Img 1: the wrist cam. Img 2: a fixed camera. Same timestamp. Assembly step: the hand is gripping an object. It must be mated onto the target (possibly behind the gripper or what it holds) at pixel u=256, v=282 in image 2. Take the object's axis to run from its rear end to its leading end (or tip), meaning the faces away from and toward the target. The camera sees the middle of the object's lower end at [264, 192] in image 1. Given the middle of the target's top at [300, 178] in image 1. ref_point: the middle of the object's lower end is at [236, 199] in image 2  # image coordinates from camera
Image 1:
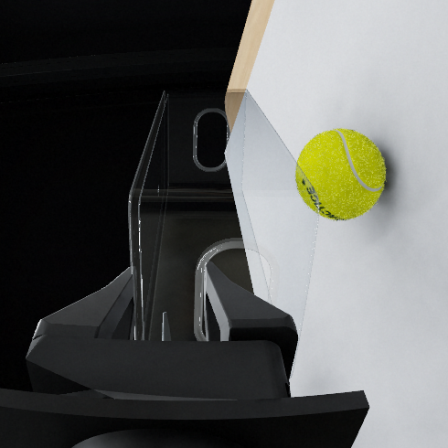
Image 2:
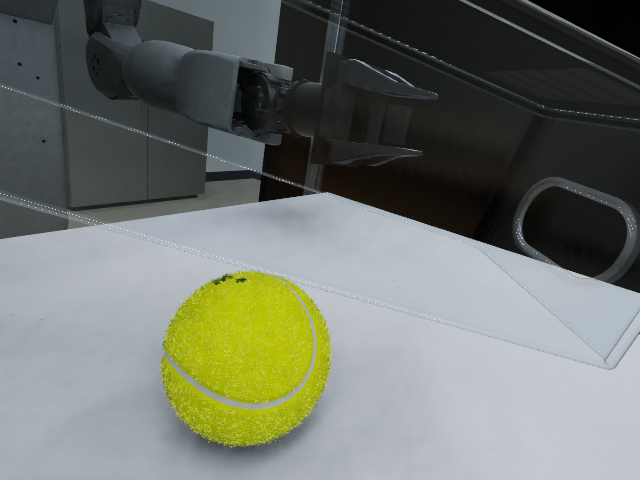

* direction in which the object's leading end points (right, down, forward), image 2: [-0.35, 0.87, 0.34]
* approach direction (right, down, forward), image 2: [-0.16, 0.93, 0.34]
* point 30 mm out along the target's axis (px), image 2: [264, 205]
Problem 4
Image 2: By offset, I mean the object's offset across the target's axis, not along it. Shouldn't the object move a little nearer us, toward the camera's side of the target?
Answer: Yes
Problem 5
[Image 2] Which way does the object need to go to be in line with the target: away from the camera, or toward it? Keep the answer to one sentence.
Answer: It needs to go toward the camera.
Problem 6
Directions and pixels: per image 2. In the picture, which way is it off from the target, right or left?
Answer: left
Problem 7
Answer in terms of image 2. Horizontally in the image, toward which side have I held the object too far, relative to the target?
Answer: The left.
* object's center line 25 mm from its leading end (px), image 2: [257, 130]
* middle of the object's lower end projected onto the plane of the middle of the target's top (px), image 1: [305, 187]
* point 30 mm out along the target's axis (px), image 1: [259, 182]
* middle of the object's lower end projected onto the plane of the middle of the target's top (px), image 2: [230, 275]
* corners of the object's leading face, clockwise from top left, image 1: [246, 87], [322, 198], [291, 385], [241, 189]
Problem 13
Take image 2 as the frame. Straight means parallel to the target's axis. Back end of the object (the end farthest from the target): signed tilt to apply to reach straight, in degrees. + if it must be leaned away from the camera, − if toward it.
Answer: 3°
